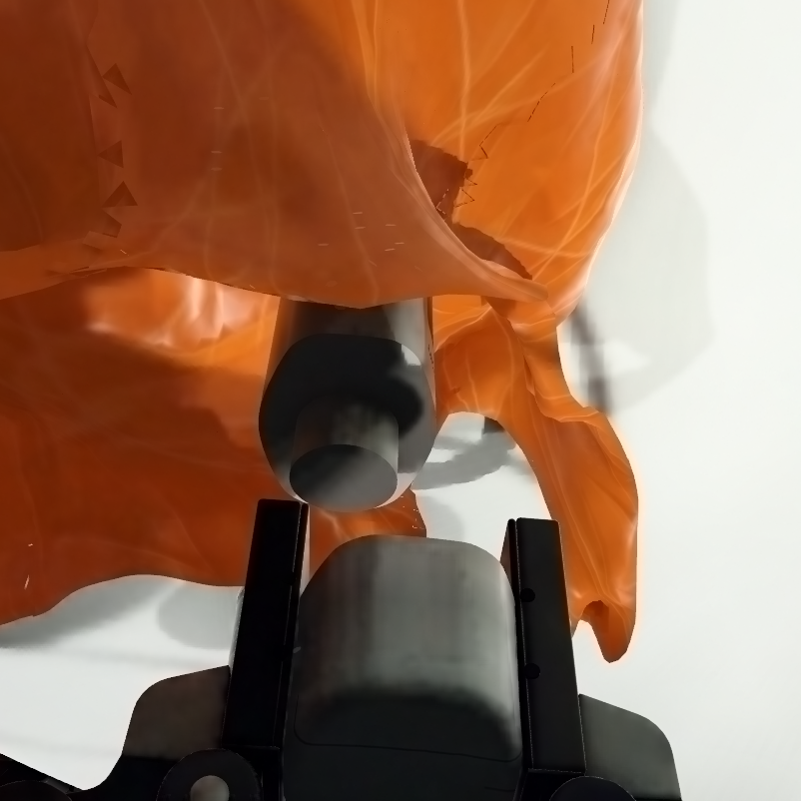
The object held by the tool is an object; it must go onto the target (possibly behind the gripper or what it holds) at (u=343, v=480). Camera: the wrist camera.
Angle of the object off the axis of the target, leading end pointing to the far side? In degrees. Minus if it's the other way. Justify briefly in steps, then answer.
Leading end at (403, 632)
20 mm back along its center line: (399, 778)
If it were straight, that would be at (401, 777)
The difference has a component of 0.5 px to the far side
At about 3.69 px/mm, that's 0.5 / 3.69 = 0.1 mm
Its tail end leans asin(0.1 / 20) = 0° that way
So: 0
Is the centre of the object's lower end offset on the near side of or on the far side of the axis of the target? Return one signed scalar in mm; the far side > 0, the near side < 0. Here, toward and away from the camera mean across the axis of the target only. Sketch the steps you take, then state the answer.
Leading end at (403, 632), target at (343, 480)
Gap along the axis ≈ 32.3 mm
Pushed straight on, it lands at (406, 454)
Its miss has a component of 29.3 px to the near side
Scale that way ≈ 3.94 px/mm
Offset = 29.3 / 3.94 = 7.4 mm
So: -7.4
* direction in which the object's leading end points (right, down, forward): [0.05, -0.65, 0.76]
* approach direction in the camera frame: [0.04, -0.65, 0.76]
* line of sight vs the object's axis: 59°
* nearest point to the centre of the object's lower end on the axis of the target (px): (329, 657)
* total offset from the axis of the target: 12.7 mm
